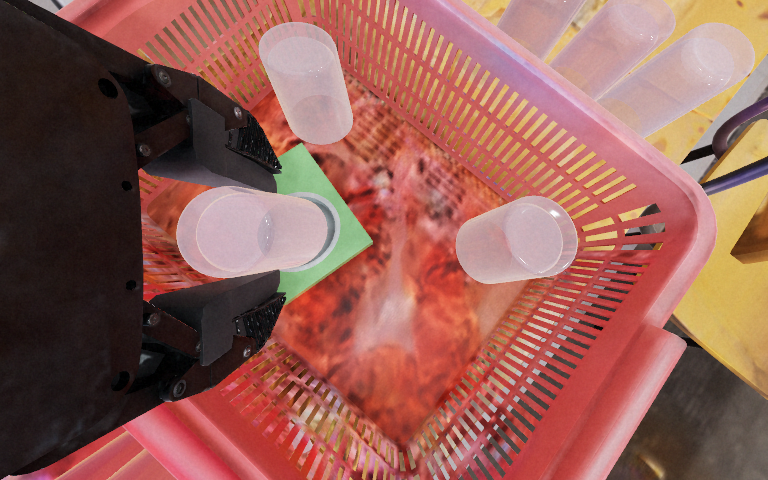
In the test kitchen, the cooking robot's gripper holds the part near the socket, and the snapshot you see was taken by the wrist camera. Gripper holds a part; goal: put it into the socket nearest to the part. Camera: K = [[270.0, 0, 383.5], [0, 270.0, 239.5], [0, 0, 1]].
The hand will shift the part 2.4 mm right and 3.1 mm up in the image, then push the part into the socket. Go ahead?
No. Tilt the part's rear end 6° right and 10° up in the image, pivoting on its leading end. Then make that move, and slide it straight in.
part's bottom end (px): (291, 232)
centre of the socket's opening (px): (297, 231)
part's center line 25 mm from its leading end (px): (278, 233)
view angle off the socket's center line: 18°
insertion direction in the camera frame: [-0.05, 0.15, 0.99]
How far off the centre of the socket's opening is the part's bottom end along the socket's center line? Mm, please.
Unclear at this size: probably 0 to 26 mm. A closer look would help.
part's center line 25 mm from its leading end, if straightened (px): (281, 227)
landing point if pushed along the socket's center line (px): (294, 234)
